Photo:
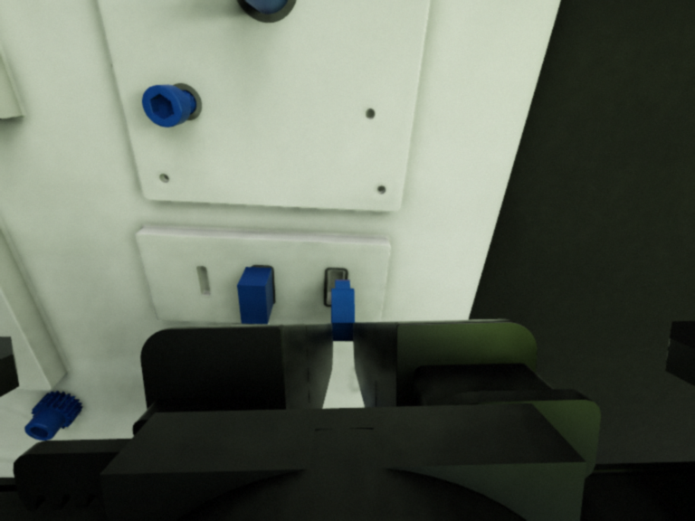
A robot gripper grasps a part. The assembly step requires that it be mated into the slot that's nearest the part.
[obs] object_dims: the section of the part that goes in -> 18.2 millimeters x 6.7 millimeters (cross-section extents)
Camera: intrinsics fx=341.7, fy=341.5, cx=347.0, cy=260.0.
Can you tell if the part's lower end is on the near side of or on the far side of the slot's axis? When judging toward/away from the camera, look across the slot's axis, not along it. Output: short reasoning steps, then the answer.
Leading end at (342, 296), slot at (335, 288)
Gap along the axis ≈ 9.6 mm
Pushed straight in, it lands at (341, 285)
Its miss has a component of 3.1 px to the near side
Scale that way ≈ 1.7 px/mm
Offset = 3.1 / 1.7 = 1.8 mm
Final answer: near side

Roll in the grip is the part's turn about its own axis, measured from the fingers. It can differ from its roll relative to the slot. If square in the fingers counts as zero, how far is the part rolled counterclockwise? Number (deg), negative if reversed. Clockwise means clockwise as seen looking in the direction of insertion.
-3

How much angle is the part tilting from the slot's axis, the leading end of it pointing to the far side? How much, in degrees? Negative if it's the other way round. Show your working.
If it were straight, the part would be seen about 35° from end-on
It's seen about 34° from end-on
Its tail end leans 35 - 34 = 1° to the near side, so its leading end points to the far side
Final answer: 1
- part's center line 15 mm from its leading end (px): (342, 315)
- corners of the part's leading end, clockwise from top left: (335, 279), (349, 279), (348, 312), (334, 312)
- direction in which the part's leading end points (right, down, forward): [-0.03, -0.47, 0.88]
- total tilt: 1 deg
